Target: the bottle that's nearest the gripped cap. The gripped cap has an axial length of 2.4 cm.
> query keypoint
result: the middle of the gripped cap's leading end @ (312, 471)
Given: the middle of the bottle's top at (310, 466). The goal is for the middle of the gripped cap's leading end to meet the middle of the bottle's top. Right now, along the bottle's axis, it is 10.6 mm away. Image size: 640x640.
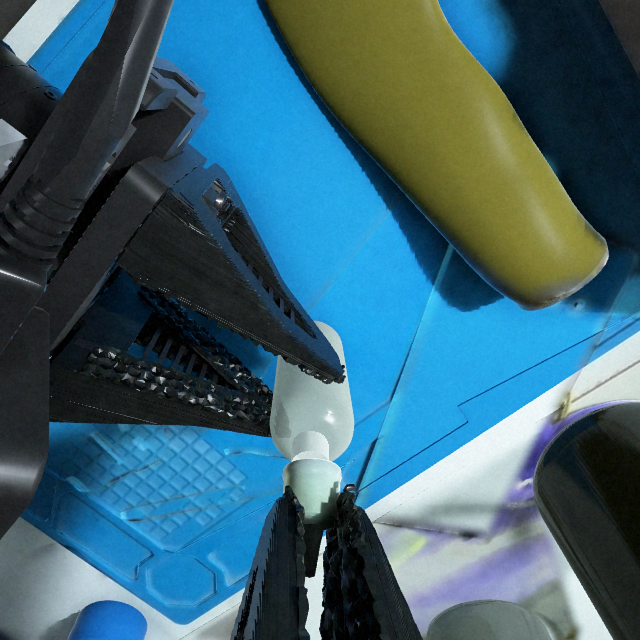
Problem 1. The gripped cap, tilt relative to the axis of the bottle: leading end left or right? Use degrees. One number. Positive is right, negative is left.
1
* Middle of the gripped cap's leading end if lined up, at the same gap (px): (310, 494)
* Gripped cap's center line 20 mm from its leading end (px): (310, 556)
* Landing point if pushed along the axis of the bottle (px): (311, 445)
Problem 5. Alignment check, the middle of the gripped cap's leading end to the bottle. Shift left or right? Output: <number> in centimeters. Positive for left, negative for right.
0.05
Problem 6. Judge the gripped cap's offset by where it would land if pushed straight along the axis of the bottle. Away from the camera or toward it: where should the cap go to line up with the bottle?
Away from it
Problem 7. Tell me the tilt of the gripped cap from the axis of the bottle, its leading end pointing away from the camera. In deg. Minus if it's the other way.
-25
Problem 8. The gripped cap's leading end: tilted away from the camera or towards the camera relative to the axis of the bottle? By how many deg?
Towards, 25°
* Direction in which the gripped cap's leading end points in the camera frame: [0.01, -0.73, 0.68]
